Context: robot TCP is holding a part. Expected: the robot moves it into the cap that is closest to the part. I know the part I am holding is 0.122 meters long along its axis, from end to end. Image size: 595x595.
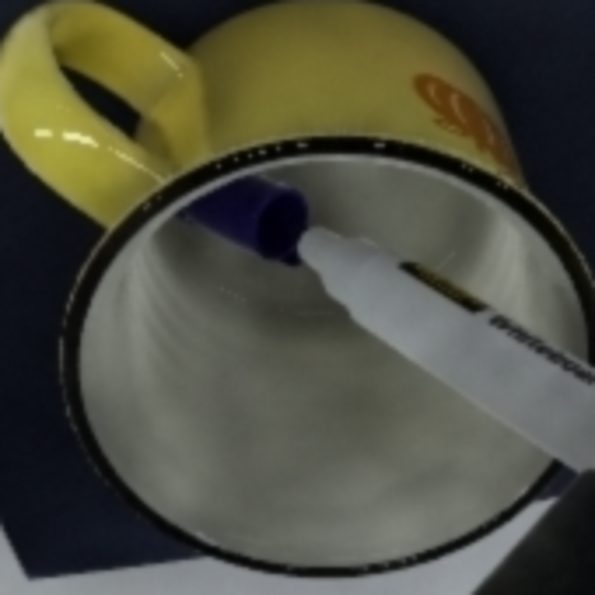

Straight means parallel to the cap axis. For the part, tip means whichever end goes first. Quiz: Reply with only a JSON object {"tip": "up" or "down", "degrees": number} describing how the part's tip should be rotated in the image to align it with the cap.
{"tip": "down", "degrees": 6.3}
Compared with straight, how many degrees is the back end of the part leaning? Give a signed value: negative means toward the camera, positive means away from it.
-5.7°
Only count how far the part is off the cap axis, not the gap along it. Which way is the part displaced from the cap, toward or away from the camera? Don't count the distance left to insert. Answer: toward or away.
toward
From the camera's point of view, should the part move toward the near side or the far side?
Toward the far side.
